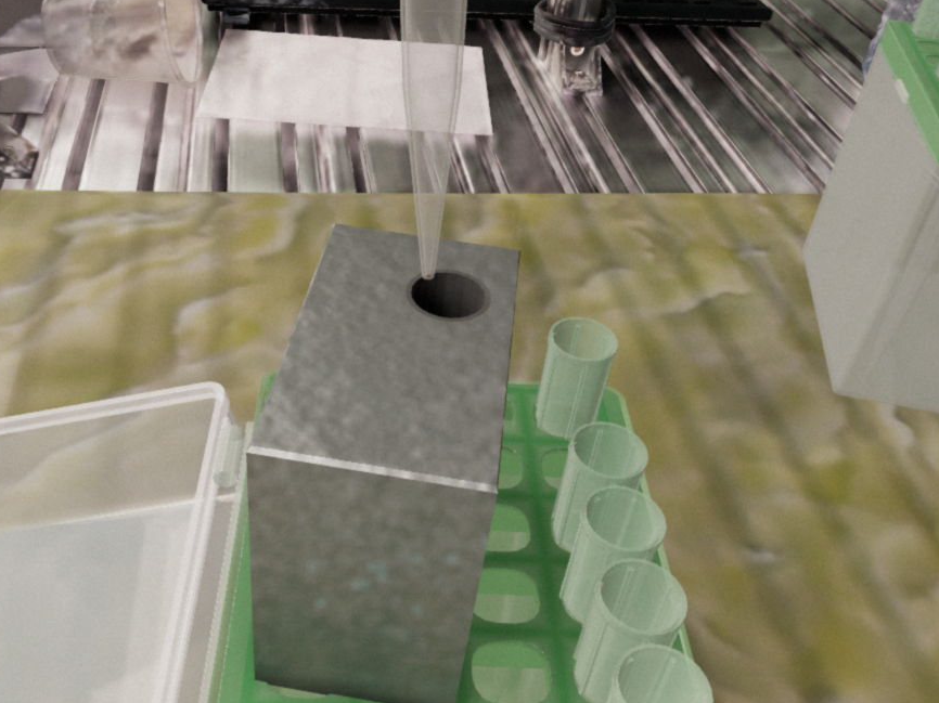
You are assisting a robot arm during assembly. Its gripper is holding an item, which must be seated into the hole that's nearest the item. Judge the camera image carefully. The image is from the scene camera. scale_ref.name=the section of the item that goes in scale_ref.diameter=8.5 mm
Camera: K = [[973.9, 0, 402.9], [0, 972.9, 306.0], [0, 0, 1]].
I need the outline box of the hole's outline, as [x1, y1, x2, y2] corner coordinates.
[411, 272, 485, 318]
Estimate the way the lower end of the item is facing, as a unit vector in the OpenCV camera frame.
[0.00, 0.73, 0.68]
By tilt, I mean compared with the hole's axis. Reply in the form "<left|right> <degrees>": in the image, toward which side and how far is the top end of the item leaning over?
left 3.9
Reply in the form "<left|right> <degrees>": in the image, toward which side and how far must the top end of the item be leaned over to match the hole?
right 3.9
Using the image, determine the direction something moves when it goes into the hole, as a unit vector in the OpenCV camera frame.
[-0.07, 0.78, 0.62]
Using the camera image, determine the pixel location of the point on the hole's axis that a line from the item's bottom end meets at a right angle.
(449, 283)
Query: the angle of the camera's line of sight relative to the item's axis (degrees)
48.8 deg
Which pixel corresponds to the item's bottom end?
(428, 275)
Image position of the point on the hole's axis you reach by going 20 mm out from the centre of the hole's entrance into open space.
(461, 193)
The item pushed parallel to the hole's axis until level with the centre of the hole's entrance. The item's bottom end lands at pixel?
(426, 287)
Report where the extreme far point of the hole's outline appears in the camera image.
(450, 272)
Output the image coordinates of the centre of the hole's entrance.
(448, 294)
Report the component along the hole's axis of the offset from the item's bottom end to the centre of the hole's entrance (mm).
2.4 mm
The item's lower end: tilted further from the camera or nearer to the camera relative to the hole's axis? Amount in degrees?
Further, 5.3 deg
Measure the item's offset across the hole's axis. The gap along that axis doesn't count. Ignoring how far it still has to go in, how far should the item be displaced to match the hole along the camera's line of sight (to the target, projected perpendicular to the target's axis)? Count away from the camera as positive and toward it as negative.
-1.4 mm
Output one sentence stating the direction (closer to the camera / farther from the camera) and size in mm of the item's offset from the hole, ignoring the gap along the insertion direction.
The item is 1.4 mm farther from the camera.
